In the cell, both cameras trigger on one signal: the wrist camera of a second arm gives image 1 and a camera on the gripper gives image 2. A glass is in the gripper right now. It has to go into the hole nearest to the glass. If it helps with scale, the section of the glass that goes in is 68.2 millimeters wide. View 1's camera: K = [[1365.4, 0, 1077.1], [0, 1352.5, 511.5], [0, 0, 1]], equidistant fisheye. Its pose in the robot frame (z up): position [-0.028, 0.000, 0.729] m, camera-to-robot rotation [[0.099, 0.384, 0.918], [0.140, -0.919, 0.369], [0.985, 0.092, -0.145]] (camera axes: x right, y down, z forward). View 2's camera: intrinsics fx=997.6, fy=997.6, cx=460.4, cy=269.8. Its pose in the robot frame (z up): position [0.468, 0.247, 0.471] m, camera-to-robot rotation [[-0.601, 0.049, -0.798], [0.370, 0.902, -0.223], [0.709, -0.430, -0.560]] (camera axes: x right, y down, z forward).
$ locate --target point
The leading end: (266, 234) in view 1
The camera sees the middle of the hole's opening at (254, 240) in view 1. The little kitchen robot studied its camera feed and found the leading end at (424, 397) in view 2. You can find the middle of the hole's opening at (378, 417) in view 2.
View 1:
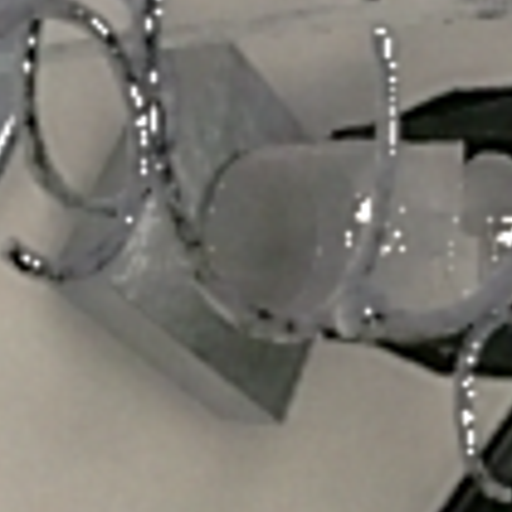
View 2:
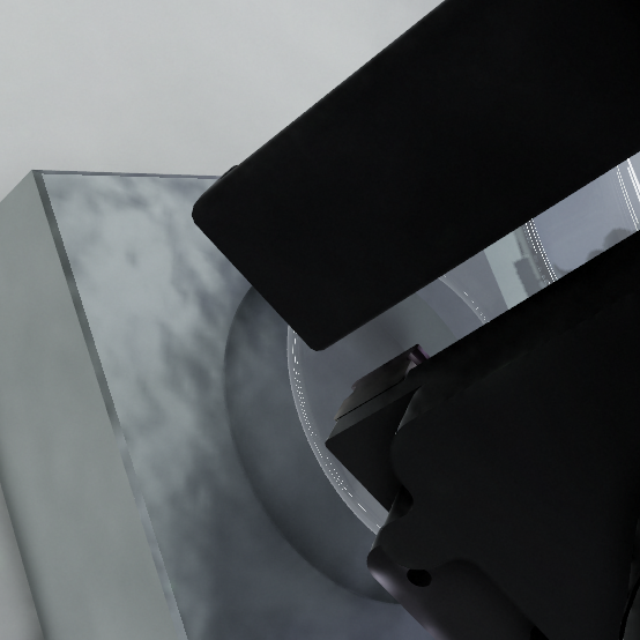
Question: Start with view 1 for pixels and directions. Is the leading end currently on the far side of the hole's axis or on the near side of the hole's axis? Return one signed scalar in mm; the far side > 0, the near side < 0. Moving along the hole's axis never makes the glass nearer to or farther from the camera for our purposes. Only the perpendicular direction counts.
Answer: -3.1
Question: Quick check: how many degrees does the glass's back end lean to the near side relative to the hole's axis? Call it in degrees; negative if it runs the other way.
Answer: 1
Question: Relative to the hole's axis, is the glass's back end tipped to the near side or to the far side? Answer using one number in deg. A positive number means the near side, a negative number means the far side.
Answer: 1
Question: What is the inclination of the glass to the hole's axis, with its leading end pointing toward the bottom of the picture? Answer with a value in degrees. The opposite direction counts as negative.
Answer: 0
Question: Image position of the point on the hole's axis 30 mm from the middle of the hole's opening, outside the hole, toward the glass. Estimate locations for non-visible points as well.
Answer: (308, 239)
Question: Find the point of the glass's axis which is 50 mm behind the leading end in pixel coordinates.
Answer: (359, 233)
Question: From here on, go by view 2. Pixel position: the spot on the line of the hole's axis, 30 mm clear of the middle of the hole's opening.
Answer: (487, 359)
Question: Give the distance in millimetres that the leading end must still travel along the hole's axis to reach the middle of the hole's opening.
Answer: 9.7 mm
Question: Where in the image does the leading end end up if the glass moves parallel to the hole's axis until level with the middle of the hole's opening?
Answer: (391, 414)
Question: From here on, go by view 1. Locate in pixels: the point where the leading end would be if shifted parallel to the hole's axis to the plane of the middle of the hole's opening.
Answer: (249, 235)
